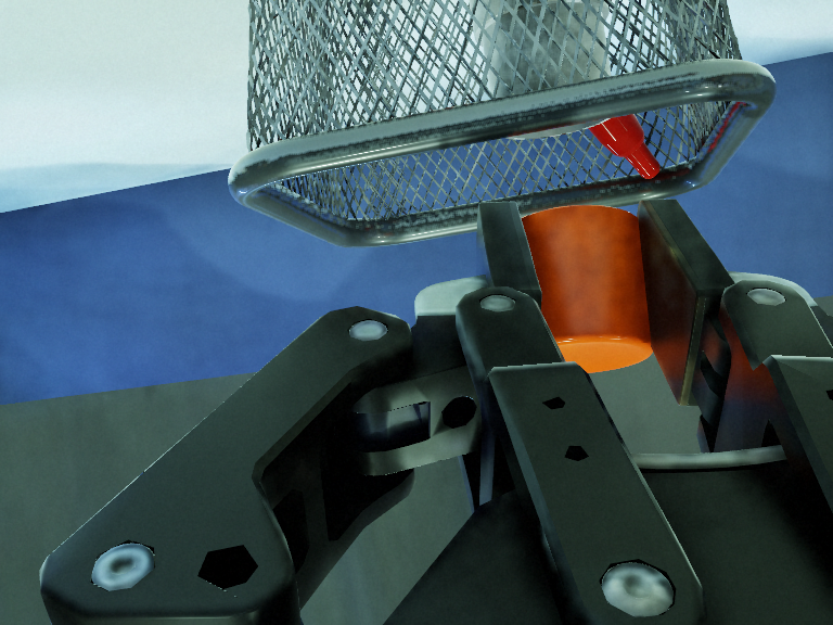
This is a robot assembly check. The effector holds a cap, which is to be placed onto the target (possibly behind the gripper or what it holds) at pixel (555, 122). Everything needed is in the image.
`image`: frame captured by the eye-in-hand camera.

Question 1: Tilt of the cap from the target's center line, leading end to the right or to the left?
right
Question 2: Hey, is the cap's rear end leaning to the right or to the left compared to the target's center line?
left
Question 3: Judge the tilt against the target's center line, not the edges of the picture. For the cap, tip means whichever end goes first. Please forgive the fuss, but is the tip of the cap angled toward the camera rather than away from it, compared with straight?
No
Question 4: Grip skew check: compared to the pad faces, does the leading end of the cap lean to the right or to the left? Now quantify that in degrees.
0 deg
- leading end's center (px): (570, 233)
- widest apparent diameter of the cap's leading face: 142 px
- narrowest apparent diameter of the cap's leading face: 52 px
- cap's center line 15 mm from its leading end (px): (576, 306)
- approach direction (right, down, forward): [-0.14, -0.99, 0.06]
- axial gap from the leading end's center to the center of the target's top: 2.19 cm
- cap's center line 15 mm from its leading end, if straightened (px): (581, 309)
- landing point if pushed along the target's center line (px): (553, 122)
